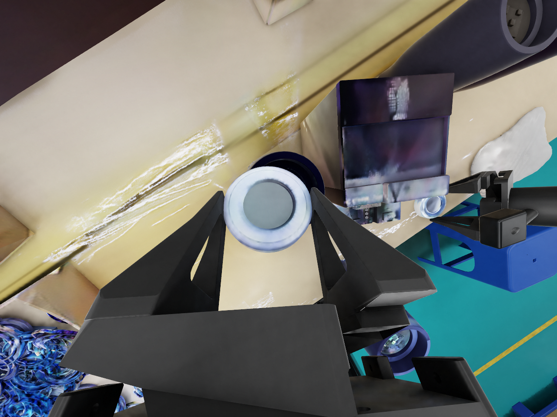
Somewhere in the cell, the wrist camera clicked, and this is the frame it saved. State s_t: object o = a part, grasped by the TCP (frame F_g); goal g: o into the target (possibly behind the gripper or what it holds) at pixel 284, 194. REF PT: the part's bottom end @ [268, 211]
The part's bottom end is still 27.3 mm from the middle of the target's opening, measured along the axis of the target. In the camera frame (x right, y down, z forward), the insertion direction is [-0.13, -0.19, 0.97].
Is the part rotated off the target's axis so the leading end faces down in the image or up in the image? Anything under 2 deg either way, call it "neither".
Down
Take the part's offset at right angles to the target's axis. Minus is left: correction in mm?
17.0 mm
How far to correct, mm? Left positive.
-17.0 mm
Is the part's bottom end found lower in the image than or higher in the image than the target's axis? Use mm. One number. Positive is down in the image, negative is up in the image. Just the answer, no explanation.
8.7
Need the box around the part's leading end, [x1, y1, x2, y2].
[227, 175, 308, 252]
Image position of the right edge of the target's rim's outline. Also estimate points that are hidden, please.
[318, 194]
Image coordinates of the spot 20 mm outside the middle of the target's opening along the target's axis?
[289, 197]
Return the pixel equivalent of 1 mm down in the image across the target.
1.1
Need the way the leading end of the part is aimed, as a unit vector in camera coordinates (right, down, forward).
[-0.05, 0.32, 0.95]
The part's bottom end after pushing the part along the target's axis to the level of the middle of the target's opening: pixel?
[265, 204]
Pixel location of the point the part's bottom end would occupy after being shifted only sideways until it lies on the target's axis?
[291, 199]
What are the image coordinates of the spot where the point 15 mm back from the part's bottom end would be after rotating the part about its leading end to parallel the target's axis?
[270, 215]
